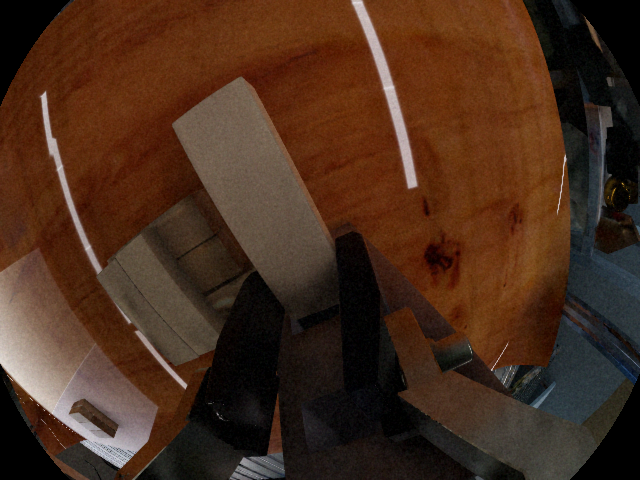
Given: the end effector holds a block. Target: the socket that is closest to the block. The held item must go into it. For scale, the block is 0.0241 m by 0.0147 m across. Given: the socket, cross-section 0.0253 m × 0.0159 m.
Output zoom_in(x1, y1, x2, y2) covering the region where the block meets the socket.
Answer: zoom_in(150, 50, 500, 400)
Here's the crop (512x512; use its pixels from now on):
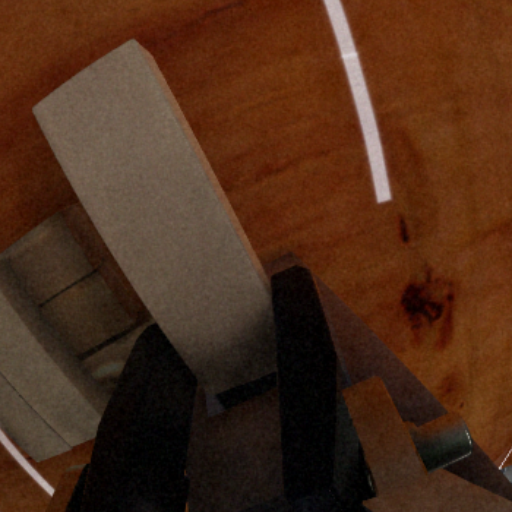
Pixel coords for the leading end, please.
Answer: (253, 362)
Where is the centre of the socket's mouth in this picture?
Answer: (247, 378)
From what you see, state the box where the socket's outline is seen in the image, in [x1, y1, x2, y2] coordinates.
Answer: [204, 342, 299, 418]
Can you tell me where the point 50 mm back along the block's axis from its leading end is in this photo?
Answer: (146, 179)
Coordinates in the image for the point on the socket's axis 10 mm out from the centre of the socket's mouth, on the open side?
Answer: (231, 351)
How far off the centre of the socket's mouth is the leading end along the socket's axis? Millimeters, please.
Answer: 5.7 mm
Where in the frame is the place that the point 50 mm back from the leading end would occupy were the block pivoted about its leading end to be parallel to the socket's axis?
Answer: (149, 177)
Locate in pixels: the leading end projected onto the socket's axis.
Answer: (238, 363)
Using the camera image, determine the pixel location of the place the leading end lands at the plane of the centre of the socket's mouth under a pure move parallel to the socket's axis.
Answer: (262, 377)
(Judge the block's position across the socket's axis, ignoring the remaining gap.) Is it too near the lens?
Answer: Yes
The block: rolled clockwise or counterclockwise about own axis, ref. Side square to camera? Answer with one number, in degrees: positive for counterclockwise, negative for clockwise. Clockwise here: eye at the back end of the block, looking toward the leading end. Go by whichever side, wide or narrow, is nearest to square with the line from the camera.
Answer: -16
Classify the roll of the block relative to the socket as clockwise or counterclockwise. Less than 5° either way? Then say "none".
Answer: clockwise
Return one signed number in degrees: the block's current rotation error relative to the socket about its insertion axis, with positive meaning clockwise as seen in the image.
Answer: 8
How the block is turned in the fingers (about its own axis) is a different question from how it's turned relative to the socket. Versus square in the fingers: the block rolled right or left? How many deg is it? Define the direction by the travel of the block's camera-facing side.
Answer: 0°
